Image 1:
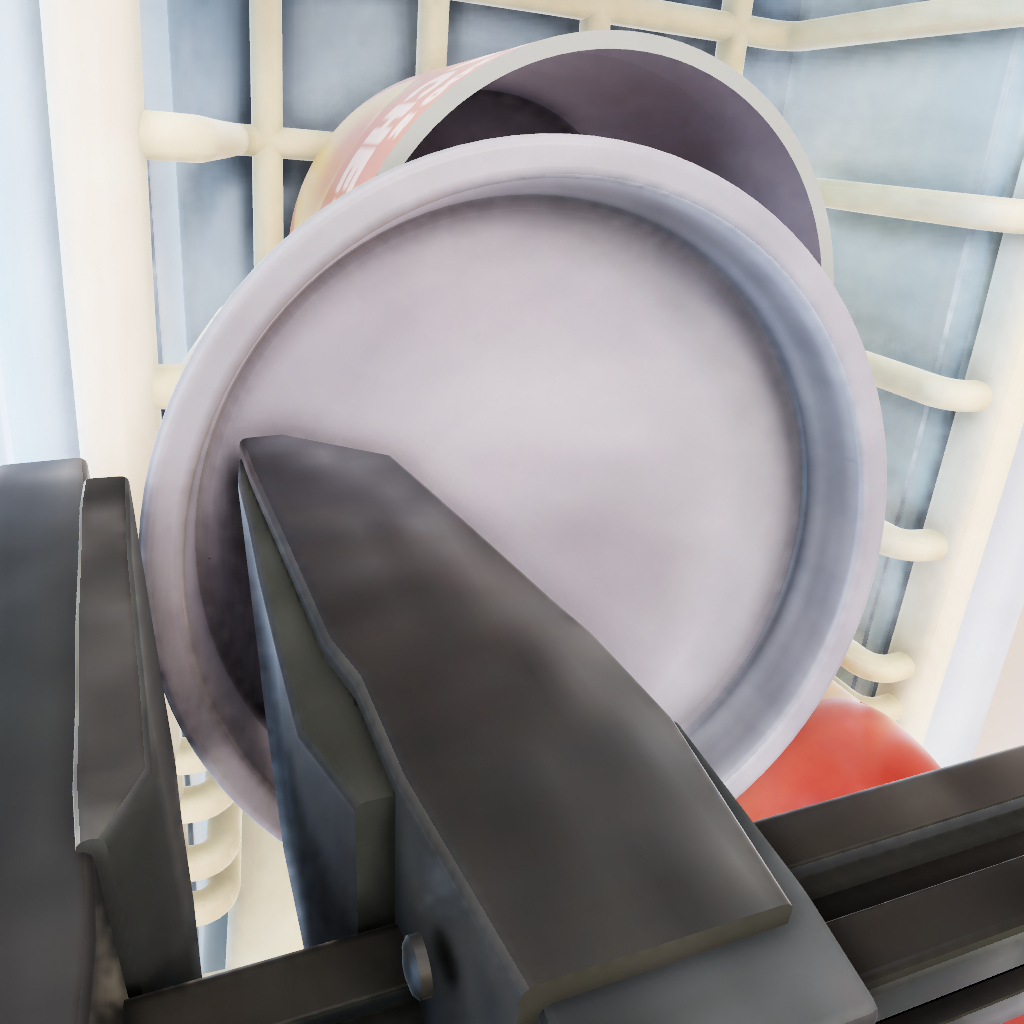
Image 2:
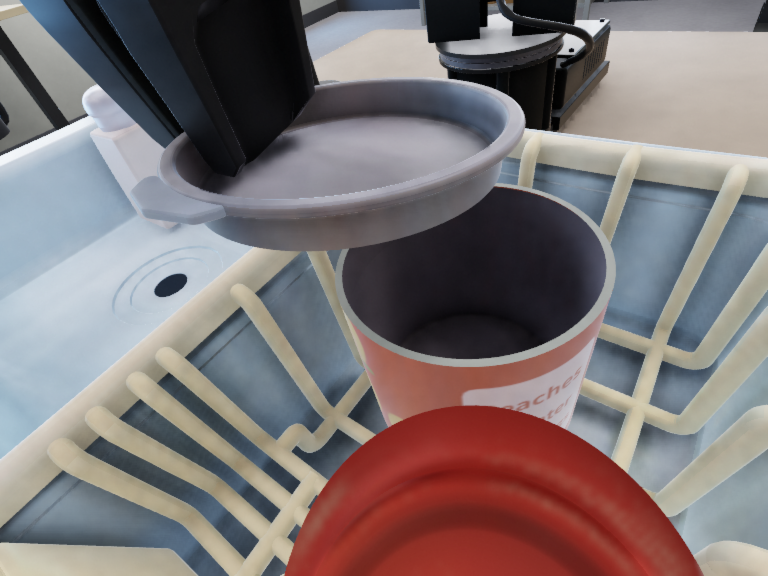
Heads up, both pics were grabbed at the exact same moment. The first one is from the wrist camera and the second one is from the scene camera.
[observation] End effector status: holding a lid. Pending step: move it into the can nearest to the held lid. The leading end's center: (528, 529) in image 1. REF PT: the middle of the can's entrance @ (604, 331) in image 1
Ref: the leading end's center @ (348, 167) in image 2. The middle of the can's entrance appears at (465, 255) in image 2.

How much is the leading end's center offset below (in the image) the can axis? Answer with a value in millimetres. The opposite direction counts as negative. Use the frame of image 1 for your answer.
11.4
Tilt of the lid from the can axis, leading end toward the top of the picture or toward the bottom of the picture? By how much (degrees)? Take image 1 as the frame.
7° down
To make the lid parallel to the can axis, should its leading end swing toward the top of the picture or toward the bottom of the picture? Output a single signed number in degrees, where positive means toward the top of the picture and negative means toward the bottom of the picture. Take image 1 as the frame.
7
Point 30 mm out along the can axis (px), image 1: (741, 398)
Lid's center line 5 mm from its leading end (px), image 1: (548, 545)
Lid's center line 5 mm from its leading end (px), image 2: (343, 142)
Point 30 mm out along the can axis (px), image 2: (460, 133)
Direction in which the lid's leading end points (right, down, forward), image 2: [0.10, 0.77, 0.63]
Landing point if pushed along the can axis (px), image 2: (373, 267)
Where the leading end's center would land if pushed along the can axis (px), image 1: (450, 440)
